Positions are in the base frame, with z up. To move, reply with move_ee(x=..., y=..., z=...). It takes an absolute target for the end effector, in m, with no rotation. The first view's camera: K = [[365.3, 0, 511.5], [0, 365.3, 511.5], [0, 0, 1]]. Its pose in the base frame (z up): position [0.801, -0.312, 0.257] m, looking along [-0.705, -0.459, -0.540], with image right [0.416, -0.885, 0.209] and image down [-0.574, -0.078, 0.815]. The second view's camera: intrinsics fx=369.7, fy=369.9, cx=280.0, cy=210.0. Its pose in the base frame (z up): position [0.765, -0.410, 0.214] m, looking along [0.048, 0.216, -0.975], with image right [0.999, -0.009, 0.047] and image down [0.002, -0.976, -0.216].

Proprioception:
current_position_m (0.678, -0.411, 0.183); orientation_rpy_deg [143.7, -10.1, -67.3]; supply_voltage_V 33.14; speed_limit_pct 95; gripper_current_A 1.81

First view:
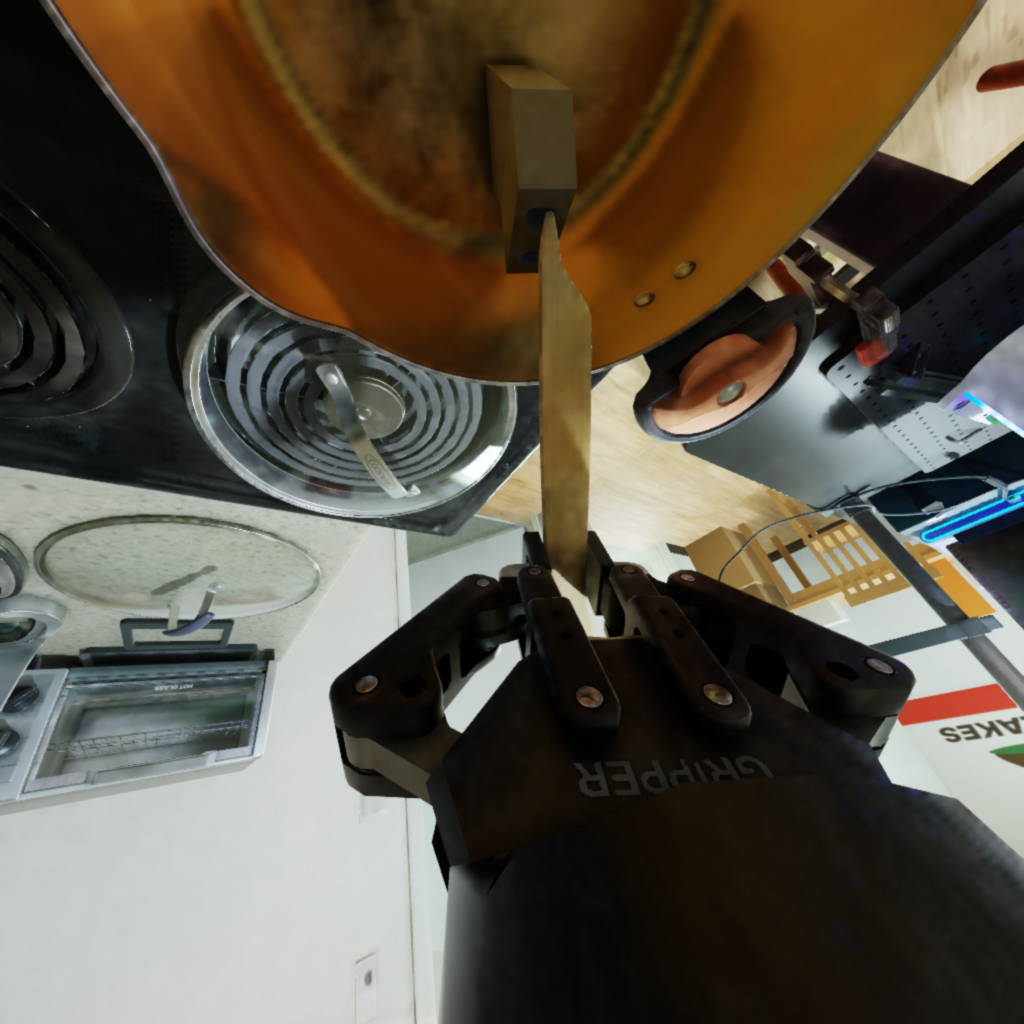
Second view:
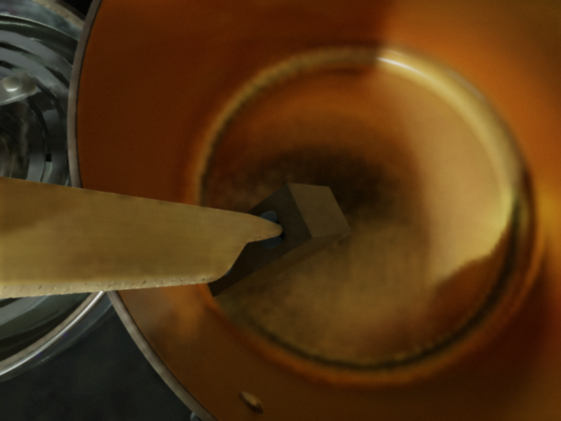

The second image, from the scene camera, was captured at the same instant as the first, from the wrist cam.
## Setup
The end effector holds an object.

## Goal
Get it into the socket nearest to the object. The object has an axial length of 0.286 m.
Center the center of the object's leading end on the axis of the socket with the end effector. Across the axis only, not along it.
move_ee(x=0.674, y=-0.410, z=0.180)
